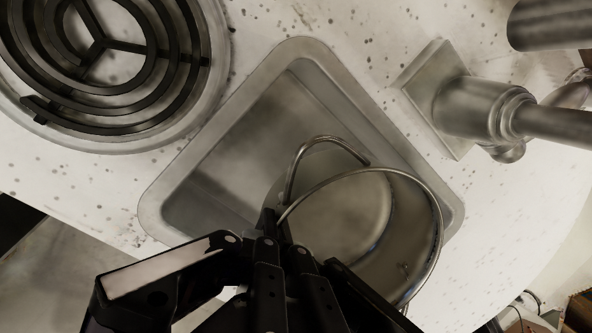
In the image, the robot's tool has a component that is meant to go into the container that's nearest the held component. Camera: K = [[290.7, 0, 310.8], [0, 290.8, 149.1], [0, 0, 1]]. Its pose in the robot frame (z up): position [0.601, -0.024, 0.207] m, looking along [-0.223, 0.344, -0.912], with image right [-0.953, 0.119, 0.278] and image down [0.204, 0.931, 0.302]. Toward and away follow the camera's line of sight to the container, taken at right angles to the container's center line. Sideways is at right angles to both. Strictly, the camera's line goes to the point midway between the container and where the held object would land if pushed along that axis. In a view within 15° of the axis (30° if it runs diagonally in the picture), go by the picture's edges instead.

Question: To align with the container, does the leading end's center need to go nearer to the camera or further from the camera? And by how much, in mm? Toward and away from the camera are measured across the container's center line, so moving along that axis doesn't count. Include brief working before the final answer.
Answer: Leading end at (328, 212), container at (331, 216)
Gap along the axis ≈ 1.5 mm
Pushed straight in, it lands at (327, 211)
Its miss has a component of 6.8 px nearer to the camera
Scale that way ≈ 0.97 px/mm
Offset = 6.8 / 0.97 = 7.0 mm
Final answer: Further, 7.0 mm
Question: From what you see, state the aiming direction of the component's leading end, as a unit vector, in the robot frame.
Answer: [0.00, -0.01, -1.00]
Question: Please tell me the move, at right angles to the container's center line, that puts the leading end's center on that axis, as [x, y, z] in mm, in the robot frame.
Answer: [-3.1, 6.3, 0.0]
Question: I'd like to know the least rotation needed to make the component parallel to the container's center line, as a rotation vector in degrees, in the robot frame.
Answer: [0, 0, 0]
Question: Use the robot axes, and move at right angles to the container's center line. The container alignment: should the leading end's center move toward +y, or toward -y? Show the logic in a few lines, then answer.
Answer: Move to the right ≈ 0.3 mm, along [-0.92, -0.39, 0.00]
Move further from the camera ≈ 7.0 mm, along [-0.39, 0.92, 0.00]
y: 0.3 × -0.39 + 7.0 × 0.92 = 6.3 mm
Final answer: +y
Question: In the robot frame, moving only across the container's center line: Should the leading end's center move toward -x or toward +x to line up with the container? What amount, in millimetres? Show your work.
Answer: Move to the right ≈ 0.3 mm, along [-0.92, -0.39, 0.00]
Move further from the camera ≈ 7.0 mm, along [-0.39, 0.92, 0.00]
x: 0.3 × -0.92 + 7.0 × -0.39 = -3.0 mm
Final answer: -x, 3.0 mm
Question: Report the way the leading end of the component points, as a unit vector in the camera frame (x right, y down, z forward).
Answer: [-0.28, -0.31, 0.91]
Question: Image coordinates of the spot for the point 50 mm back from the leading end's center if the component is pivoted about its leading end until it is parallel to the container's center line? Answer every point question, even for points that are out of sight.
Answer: (352, 248)
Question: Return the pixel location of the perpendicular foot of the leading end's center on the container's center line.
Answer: (332, 217)
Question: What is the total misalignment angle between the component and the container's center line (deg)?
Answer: 0°
